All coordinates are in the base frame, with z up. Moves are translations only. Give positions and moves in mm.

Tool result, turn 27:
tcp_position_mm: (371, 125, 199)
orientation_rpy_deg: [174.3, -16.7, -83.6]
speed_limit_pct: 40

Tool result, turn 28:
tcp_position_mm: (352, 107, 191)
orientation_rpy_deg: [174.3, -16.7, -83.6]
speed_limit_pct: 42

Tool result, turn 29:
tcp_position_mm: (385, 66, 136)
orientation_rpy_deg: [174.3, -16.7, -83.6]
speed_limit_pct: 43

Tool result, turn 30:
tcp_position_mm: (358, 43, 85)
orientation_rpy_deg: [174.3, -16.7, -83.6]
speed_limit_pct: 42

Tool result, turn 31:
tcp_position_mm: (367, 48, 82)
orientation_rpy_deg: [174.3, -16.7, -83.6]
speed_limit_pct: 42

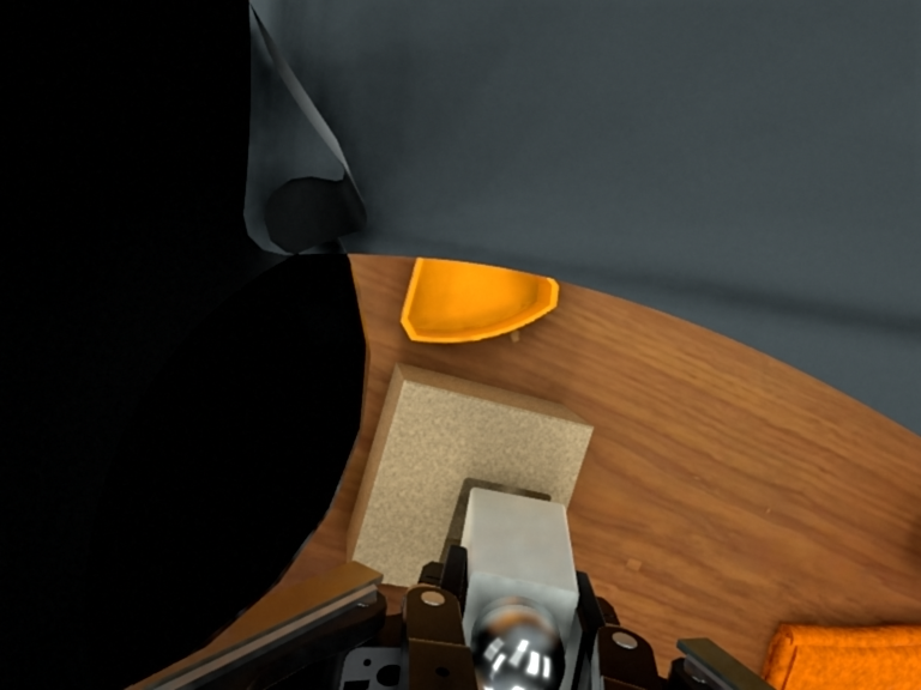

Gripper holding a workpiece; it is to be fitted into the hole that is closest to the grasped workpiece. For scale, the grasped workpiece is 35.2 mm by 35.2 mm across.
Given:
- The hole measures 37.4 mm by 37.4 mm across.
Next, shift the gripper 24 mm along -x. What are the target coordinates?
(343, 48, 82)
